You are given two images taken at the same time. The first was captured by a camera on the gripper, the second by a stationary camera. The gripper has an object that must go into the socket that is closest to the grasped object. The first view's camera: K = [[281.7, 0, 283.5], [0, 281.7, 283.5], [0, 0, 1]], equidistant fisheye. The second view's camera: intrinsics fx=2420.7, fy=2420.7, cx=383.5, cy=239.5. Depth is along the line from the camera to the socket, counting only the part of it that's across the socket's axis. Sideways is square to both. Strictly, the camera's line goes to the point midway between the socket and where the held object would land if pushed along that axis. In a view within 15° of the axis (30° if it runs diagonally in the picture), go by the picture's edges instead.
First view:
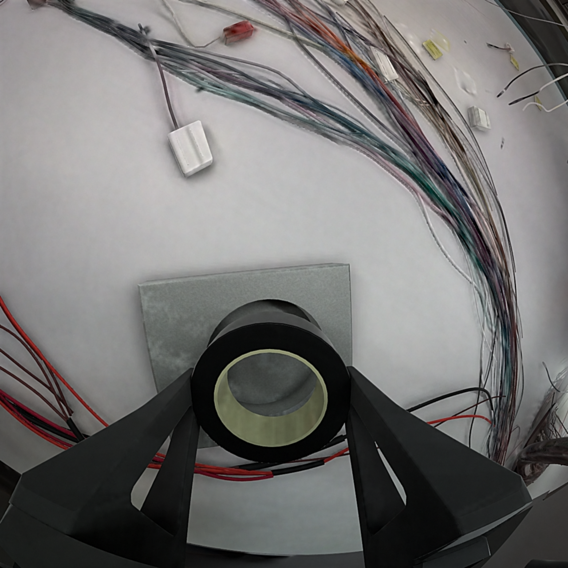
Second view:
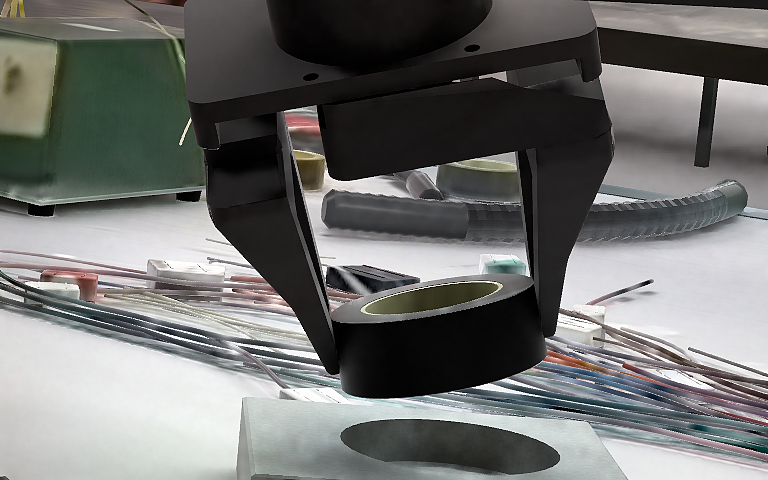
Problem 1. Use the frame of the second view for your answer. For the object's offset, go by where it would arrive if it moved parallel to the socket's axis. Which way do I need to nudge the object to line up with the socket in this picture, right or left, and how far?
Right, 3.6 mm
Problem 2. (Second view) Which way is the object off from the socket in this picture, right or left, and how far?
Left, 3.6 mm
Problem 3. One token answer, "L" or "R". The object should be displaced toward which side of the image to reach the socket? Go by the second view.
R
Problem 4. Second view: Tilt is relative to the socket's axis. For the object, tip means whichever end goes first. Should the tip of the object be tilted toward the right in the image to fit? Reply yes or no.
no
